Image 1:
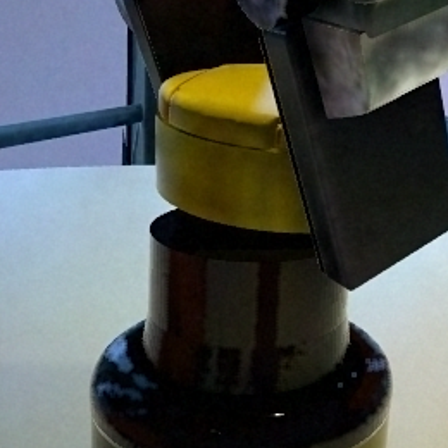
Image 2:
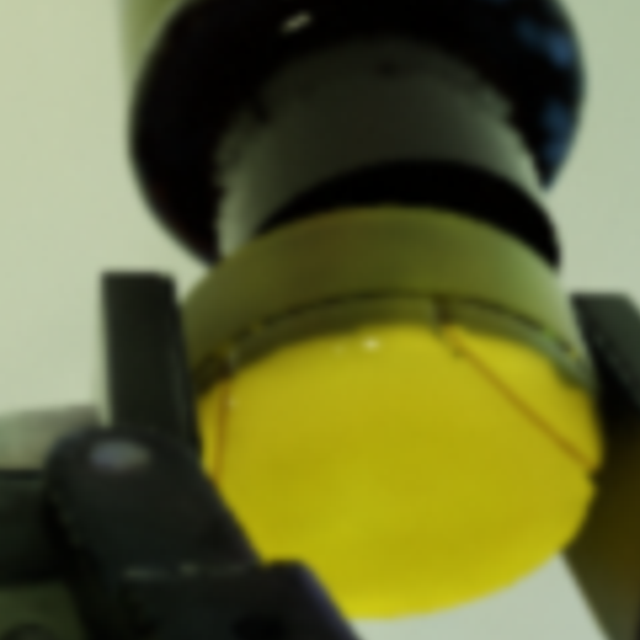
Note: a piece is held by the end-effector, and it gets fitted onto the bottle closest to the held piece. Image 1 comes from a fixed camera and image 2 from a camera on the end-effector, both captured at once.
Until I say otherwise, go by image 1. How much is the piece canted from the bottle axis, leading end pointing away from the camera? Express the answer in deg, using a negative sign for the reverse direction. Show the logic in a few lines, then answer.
Leading end at (284, 187)
10 mm back along its center line: (289, 127)
If it were straight, that would be at (287, 126)
The difference has a component of 0.6 px toward the camera
At about 1.18 px/mm, that's 0.6 / 1.18 = 0.5 mm
Its rear end leans asin(0.5 / 10) = 3° that way, so its leading end points away from the camera
Final answer: 3

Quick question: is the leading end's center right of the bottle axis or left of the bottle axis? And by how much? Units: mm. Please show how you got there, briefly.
Leading end at (284, 187), bottle at (253, 227)
Gap along the axis ≈ 7.2 mm
Pushed straight on, it lands at (282, 230)
Its miss has a component of 28.7 px right
Scale that way ≈ 6.26 px/mm
Offset = 28.7 / 6.26 = 4.6 mm
Final answer: 4.6 mm right

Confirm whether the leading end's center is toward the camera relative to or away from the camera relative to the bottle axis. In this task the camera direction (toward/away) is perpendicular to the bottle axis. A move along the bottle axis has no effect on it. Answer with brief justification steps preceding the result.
Image 1: leading end at (284, 187), bottle at (253, 227)
Image 2: leading end at (365, 362), bottle at (392, 286)
Let g be the gap along the axis, d the offset away from image 1's camera, and s the offset to the right in image 1
s ≈ 4.6 mm
In image 1 it looks 6.5 mm out along the axis: 0.95 g + 0.31 d - 0.01 s = 6.5
In image 2 it looks -4.3 mm across the axis (right is positive): 0.62 d - 0.78 s = -4.3
Solving: g = 7.3 mm, d = -1.1 mm
Final answer: toward

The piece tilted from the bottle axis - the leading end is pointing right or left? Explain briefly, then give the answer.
Leading end at (284, 187)
10 mm back along its center line: (289, 127)
If it were straight, that would be at (287, 126)
The difference has a component of 1.9 px right
At about 6.44 px/mm, that's 1.9 / 6.44 = 0.3 mm
Its rear end leans asin(0.3 / 10) = 2° that way, so its leading end points left
Final answer: left
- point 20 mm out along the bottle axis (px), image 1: (259, 105)
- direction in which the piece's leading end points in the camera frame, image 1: [-0.12, 0.96, 0.26]
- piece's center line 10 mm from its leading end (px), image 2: (375, 439)
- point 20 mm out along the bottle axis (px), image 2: (430, 438)
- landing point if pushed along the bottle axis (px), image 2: (353, 310)

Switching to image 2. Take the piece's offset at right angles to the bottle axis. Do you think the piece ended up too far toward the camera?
No

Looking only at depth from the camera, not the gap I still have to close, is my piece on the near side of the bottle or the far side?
It's on the far side.
